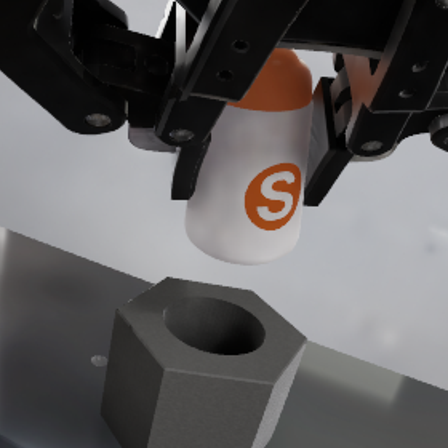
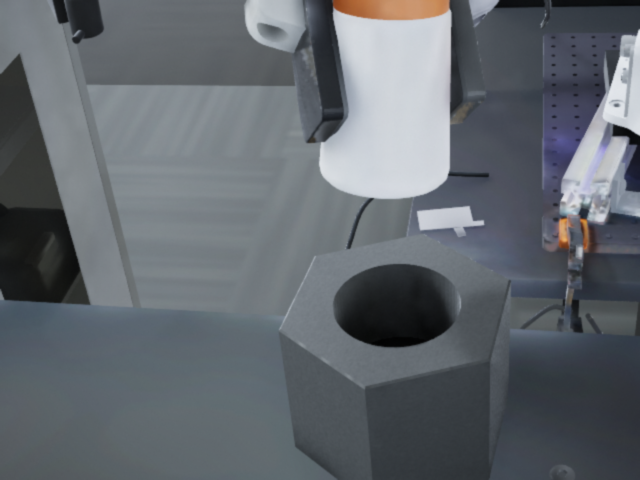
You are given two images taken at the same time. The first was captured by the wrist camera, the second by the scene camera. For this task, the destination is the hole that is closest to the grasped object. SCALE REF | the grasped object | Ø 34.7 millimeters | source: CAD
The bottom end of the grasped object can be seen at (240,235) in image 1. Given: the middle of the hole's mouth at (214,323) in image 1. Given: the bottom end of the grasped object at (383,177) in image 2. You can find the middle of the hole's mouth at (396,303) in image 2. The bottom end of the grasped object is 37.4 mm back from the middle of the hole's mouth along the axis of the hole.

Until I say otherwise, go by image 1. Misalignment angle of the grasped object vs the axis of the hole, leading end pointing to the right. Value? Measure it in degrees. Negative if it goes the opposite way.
6
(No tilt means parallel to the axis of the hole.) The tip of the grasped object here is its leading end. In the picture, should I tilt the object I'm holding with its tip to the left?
Yes
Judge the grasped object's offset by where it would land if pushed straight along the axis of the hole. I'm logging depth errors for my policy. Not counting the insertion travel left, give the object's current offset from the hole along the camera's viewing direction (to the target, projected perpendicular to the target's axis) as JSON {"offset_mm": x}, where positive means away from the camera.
{"offset_mm": -8.4}
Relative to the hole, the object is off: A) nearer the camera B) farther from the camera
A
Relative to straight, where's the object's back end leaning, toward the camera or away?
It's leaning toward the camera.
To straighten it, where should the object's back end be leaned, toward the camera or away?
It should be leaned away from the camera.
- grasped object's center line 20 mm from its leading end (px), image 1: (247,177)
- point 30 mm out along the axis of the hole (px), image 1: (234,245)
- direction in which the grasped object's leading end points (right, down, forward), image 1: [-0.03, 0.79, 0.61]
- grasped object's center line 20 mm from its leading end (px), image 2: (386,106)
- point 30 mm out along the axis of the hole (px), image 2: (391,218)
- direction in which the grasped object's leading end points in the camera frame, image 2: [-0.01, 0.90, 0.43]
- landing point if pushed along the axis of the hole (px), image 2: (390,285)
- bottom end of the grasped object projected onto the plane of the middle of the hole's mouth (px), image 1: (214,337)
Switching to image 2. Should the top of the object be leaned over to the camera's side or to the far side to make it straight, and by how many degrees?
To the camera's side, 12 degrees.
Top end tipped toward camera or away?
away
